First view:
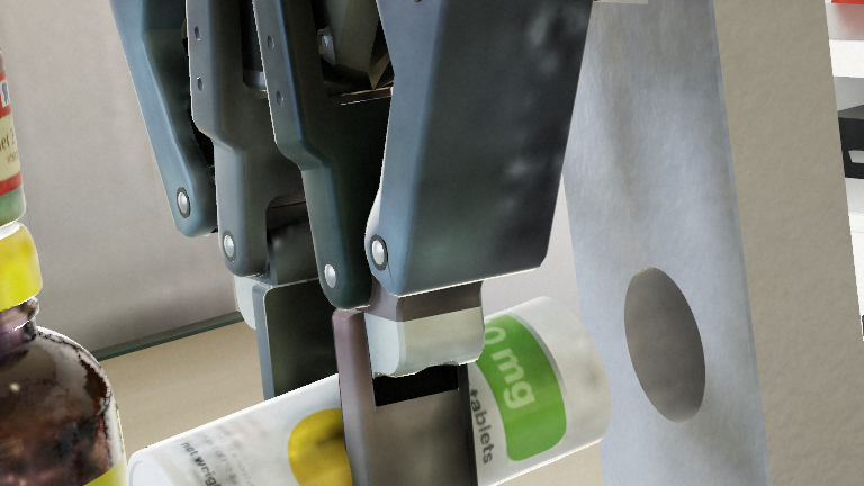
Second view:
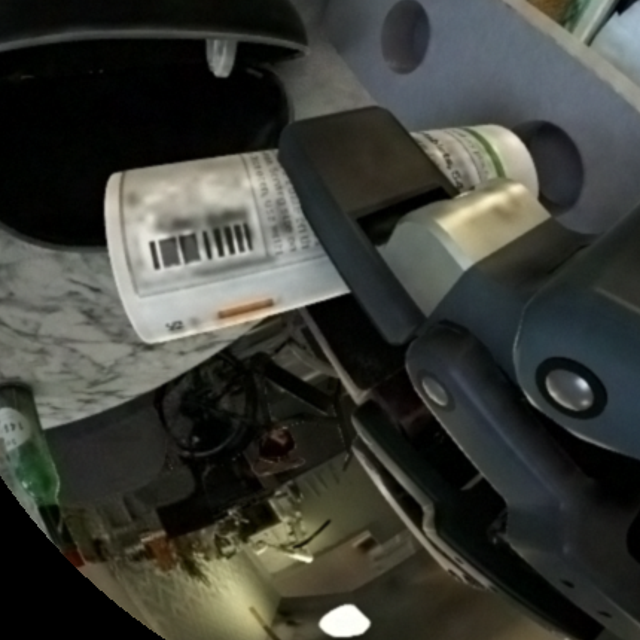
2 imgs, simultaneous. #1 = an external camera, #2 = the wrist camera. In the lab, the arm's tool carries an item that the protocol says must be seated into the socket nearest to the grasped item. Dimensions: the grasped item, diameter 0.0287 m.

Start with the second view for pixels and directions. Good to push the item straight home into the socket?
Not yet. Swing the item's rear end 2° down in the image and 7° toward the camera, pivoting on its leading end. Move the item 1 mm down in the image. Then guide it straight in.
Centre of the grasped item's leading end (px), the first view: (566, 370)
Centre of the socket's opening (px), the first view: (663, 345)
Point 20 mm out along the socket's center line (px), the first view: (568, 368)
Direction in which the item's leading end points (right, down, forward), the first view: [0.85, -0.31, 0.44]
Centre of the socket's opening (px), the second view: (537, 170)
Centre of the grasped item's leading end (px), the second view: (494, 181)
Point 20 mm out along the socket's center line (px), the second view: (495, 183)
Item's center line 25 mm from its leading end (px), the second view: (409, 201)
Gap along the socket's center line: 20 mm
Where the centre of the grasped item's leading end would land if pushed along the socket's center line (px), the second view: (537, 168)
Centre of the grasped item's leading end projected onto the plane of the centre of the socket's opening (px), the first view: (662, 346)
